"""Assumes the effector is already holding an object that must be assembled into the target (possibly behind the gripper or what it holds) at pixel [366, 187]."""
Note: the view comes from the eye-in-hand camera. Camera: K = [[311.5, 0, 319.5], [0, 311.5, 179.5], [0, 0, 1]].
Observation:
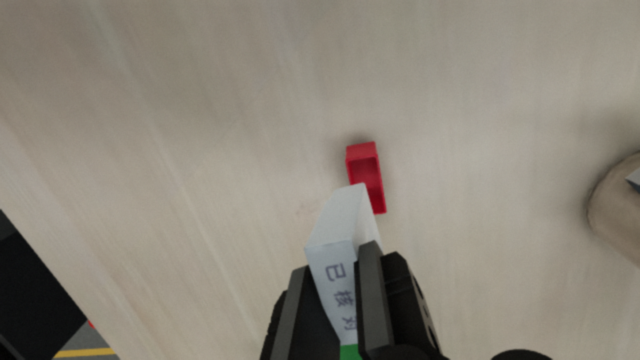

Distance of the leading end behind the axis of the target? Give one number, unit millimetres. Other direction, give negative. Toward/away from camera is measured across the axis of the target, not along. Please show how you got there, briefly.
Leading end at (358, 219), target at (366, 187)
Gap along the axis ≈ 27.7 mm
Pushed straight in, it lands at (358, 192)
Its miss has a component of 4.5 px away from the viewer
Scale that way ≈ 1.59 px/mm
Offset = 4.5 / 1.59 = 2.8 mm
So: 2.8
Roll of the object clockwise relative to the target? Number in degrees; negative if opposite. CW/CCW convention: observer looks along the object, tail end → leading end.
-6
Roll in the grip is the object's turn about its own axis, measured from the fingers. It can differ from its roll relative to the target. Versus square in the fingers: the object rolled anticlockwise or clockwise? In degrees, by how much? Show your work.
Across its leading end, its midline runs from (344, 222) to (374, 216)
Square in the fingers, that would run from (344, 224) to (373, 213)
So it's rolled about 9° clockwise
So: clockwise, 9 degrees
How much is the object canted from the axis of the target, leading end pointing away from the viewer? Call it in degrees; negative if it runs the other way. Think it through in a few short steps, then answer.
If it were straight, the object would be seen about 33° from end-on
It's seen about 21° from end-on
Its tail end leans 33 - 21 = 12° toward the viewer, so its leading end points away from the viewer
So: 12
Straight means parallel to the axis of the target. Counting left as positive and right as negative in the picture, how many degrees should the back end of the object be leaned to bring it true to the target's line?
-4°
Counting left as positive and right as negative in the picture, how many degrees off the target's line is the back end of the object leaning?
4°
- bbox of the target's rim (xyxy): [346, 155, 385, 215]
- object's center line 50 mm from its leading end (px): (347, 273)
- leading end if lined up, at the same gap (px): (368, 214)
